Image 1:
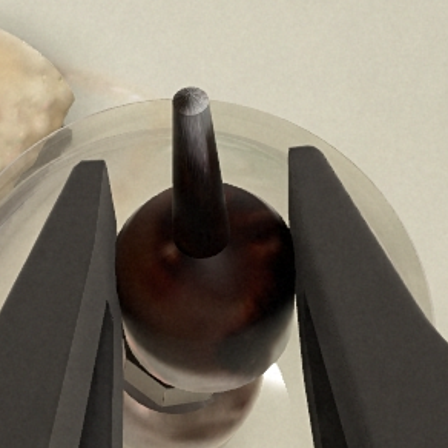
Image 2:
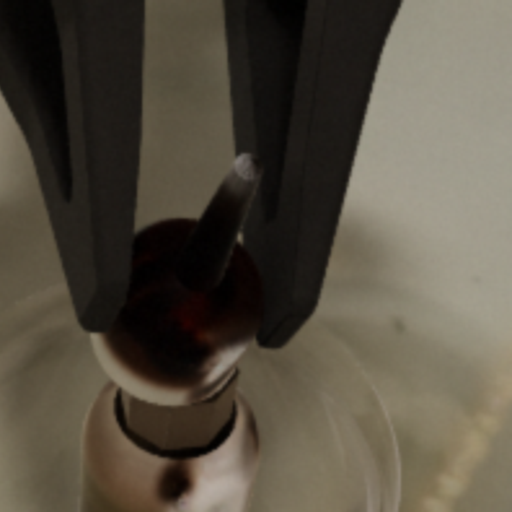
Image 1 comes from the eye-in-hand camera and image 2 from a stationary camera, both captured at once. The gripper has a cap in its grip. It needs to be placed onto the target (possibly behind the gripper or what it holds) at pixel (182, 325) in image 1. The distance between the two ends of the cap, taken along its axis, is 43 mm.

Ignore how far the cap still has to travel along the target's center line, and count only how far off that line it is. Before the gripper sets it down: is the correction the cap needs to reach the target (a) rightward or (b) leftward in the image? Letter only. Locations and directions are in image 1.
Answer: b
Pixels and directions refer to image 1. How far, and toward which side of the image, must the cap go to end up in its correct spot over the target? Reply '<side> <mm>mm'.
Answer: left 2.7mm
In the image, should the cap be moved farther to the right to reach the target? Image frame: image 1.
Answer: No
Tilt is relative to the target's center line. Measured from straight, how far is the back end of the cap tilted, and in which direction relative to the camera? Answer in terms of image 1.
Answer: 8°, away from the camera
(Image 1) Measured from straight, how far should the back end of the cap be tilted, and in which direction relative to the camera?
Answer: 8°, toward the camera
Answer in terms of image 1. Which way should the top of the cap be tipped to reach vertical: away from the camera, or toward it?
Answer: toward
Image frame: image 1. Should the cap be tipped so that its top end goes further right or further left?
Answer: right
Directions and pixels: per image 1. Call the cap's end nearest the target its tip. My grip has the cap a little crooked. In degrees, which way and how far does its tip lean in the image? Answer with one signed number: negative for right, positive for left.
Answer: -11°
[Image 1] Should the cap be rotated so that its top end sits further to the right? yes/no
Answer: yes
